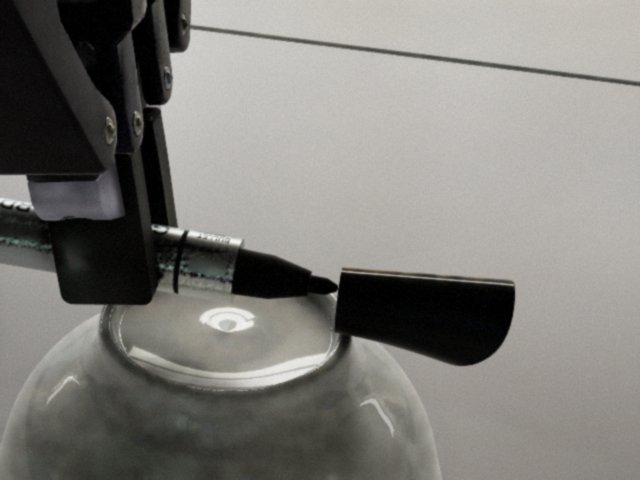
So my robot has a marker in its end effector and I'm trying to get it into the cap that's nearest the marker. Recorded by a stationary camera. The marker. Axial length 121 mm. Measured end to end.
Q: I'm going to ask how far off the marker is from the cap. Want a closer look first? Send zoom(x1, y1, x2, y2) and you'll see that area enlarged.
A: zoom(230, 220, 370, 360)
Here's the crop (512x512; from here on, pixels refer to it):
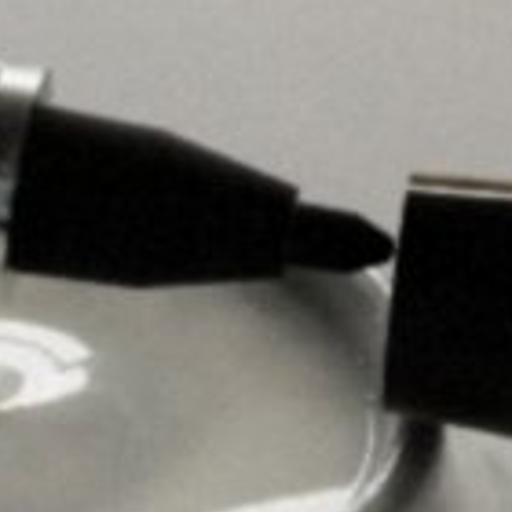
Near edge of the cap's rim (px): [392, 292]
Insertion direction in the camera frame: [0.99, 0.11, -0.07]
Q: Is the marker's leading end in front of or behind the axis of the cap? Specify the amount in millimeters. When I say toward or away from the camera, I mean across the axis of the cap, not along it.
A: Can't tell exactly from this view: probably between 12.0 mm in front and 9.0 mm behind. I'd look again from closer, or from another side.
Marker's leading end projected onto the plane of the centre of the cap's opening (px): [400, 251]
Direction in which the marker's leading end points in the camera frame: [0.99, 0.17, -0.04]
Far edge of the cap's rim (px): [402, 292]
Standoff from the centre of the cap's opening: 0.3 mm
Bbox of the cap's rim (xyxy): [384, 188, 410, 396]
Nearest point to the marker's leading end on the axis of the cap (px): [392, 291]
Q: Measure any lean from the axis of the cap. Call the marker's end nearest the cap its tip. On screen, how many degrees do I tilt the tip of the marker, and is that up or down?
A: 3.0°, up
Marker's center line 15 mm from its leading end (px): [163, 210]
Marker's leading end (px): [396, 250]
